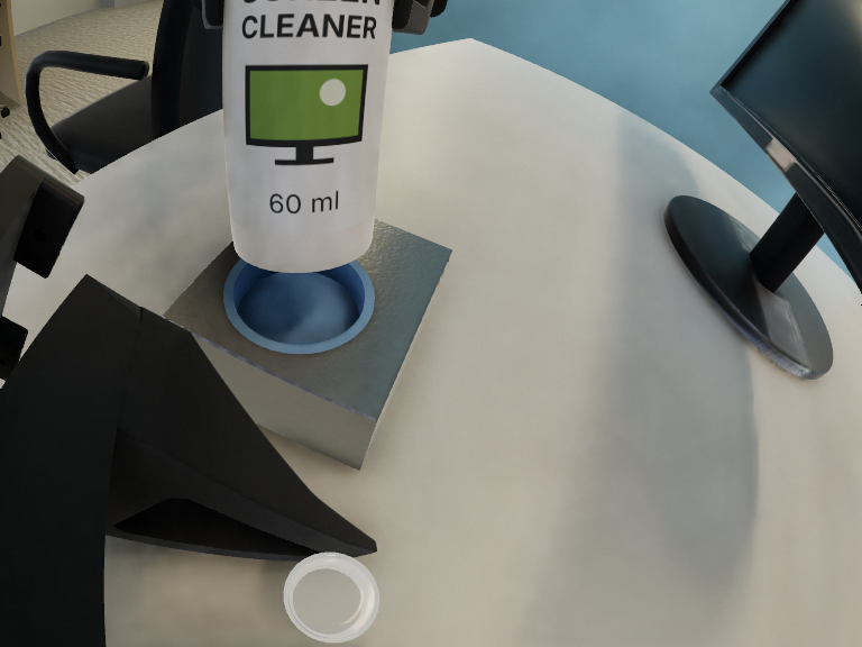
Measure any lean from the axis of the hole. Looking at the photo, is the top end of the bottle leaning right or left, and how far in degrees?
Left, 5.2°
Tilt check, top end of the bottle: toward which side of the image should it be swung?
Right
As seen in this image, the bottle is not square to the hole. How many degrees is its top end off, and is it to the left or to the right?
5.2 degrees, to the left
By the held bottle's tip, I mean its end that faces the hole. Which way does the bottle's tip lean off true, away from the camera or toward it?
Toward
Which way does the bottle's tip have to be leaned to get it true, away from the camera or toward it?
Away
